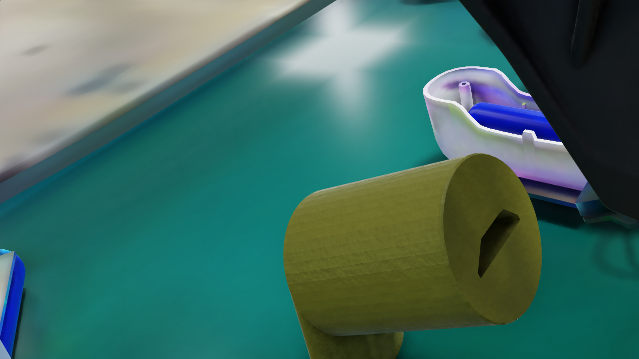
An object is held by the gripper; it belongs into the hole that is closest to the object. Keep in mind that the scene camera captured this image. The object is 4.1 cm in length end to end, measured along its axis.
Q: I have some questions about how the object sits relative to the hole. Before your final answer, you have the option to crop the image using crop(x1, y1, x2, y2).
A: crop(380, 60, 620, 300)
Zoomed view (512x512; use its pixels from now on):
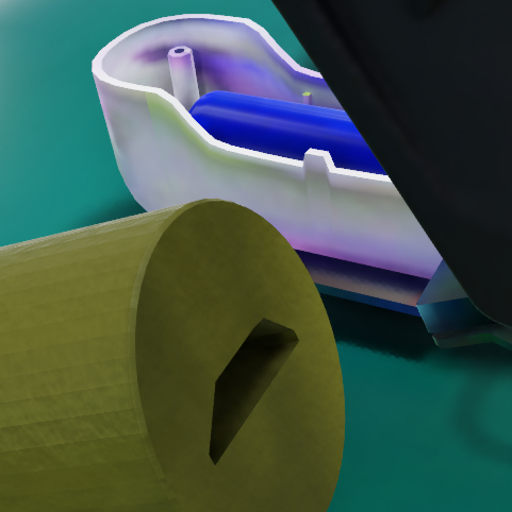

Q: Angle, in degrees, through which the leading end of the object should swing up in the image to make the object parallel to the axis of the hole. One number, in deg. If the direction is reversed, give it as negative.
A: 0

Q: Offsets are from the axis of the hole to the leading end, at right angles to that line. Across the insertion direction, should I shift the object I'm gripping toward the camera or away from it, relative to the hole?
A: I should shift it toward the camera.

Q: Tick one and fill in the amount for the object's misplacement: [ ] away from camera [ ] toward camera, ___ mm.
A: Away from camera, 5.9 mm

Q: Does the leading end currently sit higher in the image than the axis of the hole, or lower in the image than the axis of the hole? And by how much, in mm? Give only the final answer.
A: Higher, 4.6 mm

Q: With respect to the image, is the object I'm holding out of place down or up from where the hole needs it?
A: up
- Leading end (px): (437, 299)
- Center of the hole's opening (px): (246, 377)
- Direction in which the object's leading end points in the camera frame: [-0.71, 0.17, 0.68]
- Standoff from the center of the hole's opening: 19.1 mm
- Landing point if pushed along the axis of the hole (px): (270, 328)
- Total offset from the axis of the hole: 7.5 mm
